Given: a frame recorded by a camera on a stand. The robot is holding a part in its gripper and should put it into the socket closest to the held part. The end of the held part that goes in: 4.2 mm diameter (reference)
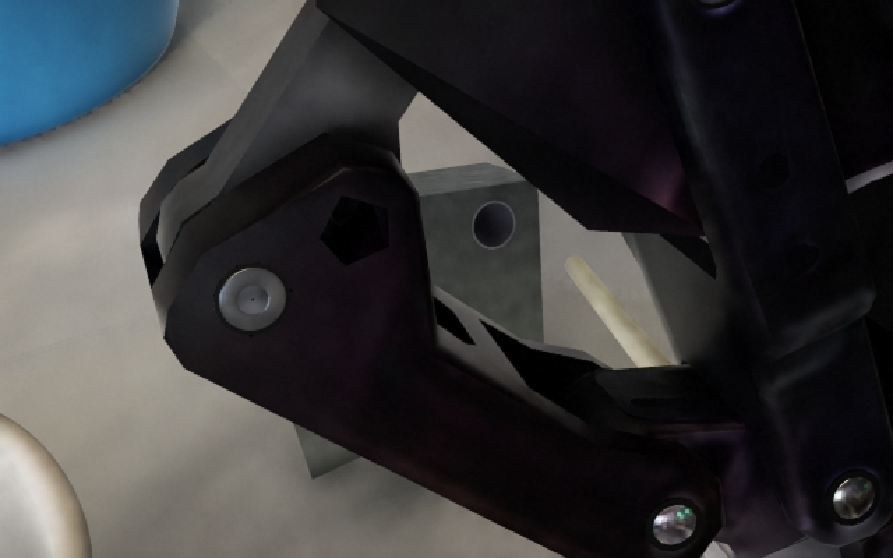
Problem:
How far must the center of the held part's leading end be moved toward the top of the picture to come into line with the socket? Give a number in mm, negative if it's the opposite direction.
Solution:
1.2

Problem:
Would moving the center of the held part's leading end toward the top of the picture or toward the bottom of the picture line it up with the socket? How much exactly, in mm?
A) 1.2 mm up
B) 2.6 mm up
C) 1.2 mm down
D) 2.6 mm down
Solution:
A

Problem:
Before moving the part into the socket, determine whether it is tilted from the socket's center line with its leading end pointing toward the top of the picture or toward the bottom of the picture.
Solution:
Up

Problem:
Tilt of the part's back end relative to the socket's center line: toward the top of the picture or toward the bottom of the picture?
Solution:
Down

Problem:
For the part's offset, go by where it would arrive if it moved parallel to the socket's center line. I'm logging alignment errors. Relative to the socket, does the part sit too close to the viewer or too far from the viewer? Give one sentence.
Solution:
It sits too far from the viewer.

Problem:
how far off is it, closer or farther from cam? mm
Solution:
farther, 1.2 mm

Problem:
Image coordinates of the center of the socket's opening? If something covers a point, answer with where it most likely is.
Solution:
(493, 225)

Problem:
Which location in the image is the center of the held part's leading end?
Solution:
(572, 262)

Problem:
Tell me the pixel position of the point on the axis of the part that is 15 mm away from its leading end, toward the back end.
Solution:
(606, 305)

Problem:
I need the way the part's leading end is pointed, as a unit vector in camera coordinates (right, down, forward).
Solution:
[-0.32, -0.50, 0.80]

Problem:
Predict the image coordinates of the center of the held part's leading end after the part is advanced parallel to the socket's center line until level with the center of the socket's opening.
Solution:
(496, 232)

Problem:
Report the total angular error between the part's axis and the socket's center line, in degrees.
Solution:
19 degrees
